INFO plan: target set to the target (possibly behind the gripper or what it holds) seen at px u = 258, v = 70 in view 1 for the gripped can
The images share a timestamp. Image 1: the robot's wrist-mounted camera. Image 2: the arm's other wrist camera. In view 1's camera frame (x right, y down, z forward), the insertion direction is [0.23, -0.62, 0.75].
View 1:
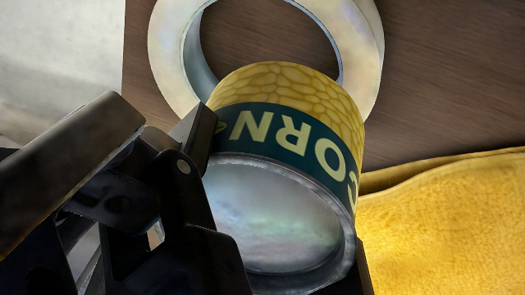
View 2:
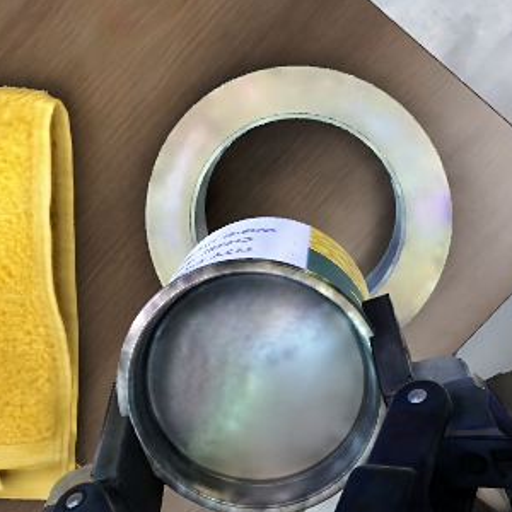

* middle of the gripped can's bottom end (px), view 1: [283, 131]
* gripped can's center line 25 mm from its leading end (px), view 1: [270, 172]
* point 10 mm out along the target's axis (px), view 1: [253, 81]
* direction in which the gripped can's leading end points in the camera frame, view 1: [0.22, -0.62, 0.75]
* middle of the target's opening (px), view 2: [297, 221]
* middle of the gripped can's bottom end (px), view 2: [269, 316]
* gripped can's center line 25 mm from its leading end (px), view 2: [262, 345]
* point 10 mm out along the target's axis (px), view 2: [296, 227]
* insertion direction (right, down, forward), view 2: [0.05, -0.16, 0.98]
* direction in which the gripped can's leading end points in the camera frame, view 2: [0.06, -0.18, 0.98]
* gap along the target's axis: 4.73 cm
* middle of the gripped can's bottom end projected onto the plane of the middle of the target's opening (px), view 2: [278, 276]
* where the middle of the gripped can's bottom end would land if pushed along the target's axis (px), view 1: [304, 70]
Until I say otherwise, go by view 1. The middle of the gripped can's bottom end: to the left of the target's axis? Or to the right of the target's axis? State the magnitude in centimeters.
1.96 cm right
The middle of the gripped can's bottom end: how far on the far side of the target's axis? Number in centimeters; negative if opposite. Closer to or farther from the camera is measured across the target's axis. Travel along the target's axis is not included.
-0.97
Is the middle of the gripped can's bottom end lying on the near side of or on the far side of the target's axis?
near side
